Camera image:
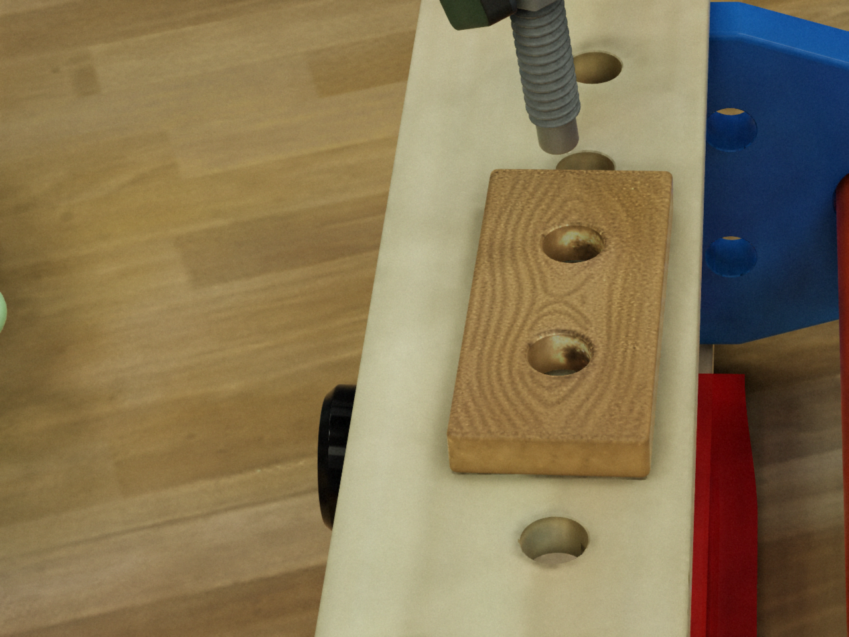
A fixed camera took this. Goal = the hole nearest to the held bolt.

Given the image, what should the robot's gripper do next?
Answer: Tilt the held bolt's upper end 5 deg right and 5 deg away from the camera, pivoting on its lower end. Shift the held bolt 2 mm right. Then push it straight in.
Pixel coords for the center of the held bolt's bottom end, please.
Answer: (559, 142)
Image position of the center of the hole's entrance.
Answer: (572, 242)
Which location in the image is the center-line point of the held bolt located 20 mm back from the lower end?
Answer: (546, 68)
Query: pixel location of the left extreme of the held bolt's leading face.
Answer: (538, 144)
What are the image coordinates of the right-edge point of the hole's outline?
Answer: (604, 240)
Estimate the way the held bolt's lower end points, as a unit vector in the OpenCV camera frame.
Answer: [0.16, 0.71, 0.69]
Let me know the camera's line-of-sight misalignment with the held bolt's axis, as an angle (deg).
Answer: 49
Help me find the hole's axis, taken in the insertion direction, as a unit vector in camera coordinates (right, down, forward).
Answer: [0.07, 0.77, 0.63]
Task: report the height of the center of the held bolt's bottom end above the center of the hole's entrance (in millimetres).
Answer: 26
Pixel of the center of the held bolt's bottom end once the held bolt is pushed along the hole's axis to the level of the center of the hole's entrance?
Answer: (564, 240)
